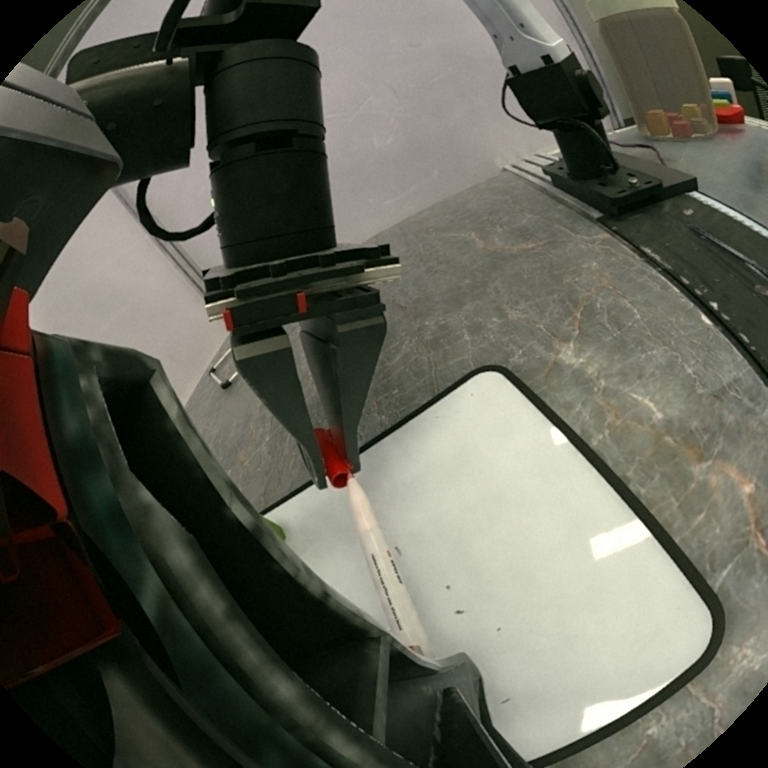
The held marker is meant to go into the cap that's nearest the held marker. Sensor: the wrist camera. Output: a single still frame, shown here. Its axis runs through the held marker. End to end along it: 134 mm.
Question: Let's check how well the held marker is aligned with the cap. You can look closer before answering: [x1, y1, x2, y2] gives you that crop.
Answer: [310, 420, 420, 530]
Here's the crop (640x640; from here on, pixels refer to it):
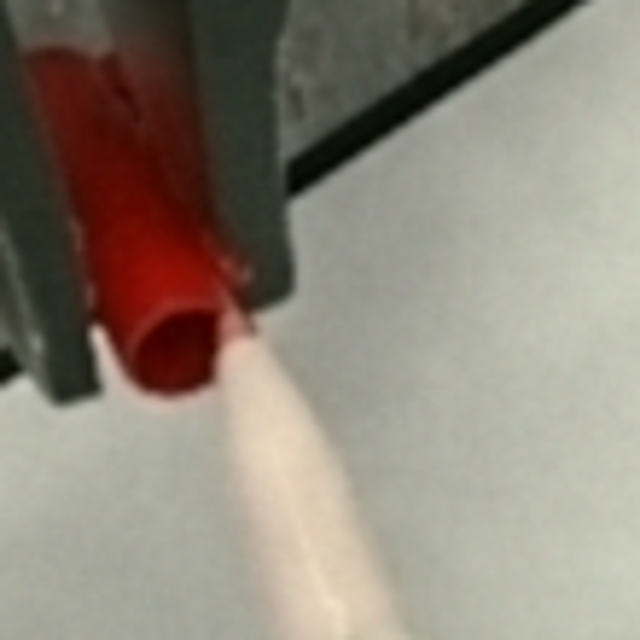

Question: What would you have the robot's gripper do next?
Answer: Tilt the held marker's back end 8° right and 6° to the near side, pivoting on its leading end. Move the held marker 5 mm left and 7 mm to the far side. Then push it straight in.

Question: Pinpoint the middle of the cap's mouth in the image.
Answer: (184, 351)

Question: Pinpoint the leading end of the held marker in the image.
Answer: (231, 314)

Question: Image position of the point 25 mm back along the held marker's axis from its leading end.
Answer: (322, 579)

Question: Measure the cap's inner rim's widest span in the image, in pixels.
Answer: 109 px

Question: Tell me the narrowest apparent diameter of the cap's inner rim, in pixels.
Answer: 77 px

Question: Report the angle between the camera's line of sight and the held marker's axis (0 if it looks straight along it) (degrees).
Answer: 50°

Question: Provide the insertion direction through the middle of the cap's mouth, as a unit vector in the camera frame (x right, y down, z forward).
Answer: [-0.42, -0.41, 0.81]

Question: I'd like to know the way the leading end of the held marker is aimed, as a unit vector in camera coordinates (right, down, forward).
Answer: [-0.31, -0.54, 0.78]

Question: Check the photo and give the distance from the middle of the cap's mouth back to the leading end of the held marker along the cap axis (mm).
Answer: 5 mm

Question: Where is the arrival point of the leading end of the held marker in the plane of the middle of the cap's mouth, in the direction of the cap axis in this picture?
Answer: (207, 272)
